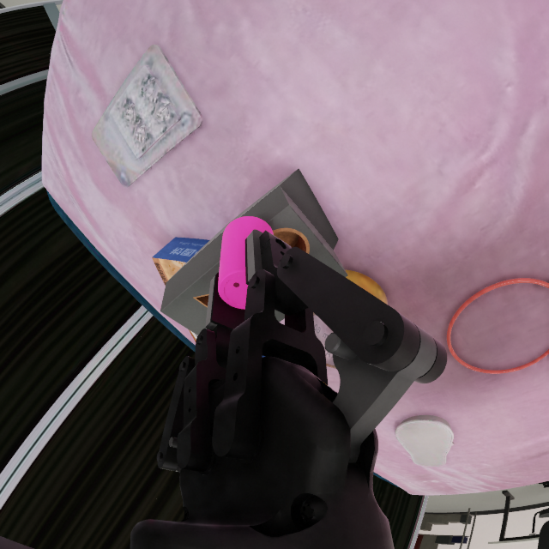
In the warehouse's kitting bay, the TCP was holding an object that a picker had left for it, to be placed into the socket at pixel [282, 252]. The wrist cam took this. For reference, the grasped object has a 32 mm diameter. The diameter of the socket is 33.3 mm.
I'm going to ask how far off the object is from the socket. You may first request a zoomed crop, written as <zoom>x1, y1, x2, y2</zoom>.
<zoom>130, 160, 340, 370</zoom>
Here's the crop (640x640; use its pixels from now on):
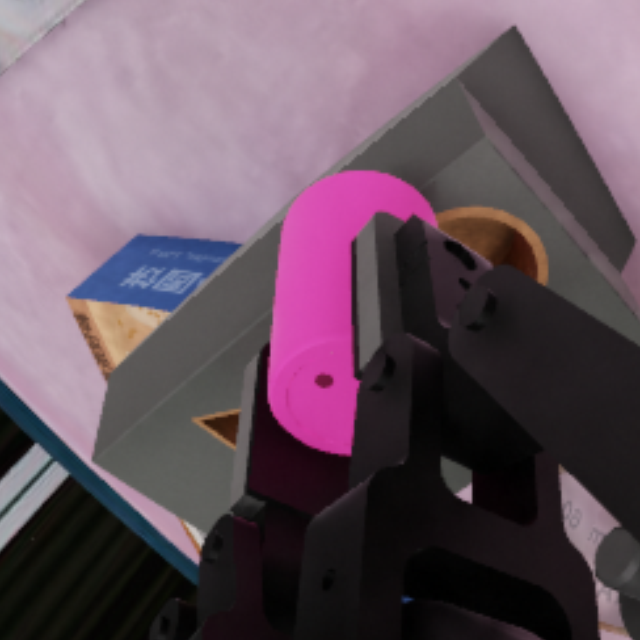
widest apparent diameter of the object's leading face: 156 px
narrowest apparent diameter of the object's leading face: 131 px
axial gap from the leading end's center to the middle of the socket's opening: 5.7 mm
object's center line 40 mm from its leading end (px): (357, 370)
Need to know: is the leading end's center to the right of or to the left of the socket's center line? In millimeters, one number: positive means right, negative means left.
-19.3
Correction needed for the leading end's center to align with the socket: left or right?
right
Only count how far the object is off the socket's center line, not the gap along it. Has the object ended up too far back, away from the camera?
No
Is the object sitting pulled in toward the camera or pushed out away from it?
Pulled in toward the camera, 20.5 mm.
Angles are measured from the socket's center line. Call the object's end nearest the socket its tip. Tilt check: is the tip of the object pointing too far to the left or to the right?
right
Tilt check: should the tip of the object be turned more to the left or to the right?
left
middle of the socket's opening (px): (465, 282)
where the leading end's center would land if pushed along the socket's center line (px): (358, 225)
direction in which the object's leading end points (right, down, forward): [-0.06, -0.64, 0.76]
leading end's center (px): (360, 239)
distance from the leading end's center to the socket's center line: 28.2 mm
